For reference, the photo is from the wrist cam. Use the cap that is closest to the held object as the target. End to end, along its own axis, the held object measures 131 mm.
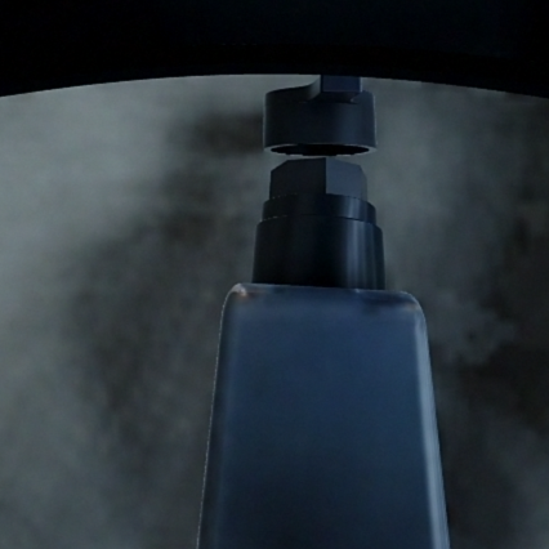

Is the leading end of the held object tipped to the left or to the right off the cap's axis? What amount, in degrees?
right, 1°

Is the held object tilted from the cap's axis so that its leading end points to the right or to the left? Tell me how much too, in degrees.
right, 1°

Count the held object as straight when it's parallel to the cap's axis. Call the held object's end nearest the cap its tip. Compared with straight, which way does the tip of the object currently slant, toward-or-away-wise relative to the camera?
Away from the camera

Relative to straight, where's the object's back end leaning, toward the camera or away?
It's leaning toward the camera.

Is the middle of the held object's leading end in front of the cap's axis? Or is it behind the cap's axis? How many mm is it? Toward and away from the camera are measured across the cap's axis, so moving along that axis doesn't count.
Can't tell exactly from this view: probably between 8.0 mm in front and 5.0 mm behind. A closer look or another angle would help.
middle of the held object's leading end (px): (318, 174)
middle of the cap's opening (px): (319, 150)
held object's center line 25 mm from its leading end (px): (318, 279)
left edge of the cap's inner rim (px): (270, 150)
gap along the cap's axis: 6.4 mm
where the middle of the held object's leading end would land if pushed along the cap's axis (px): (318, 149)
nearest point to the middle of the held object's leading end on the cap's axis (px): (320, 174)
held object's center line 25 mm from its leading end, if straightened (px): (320, 278)
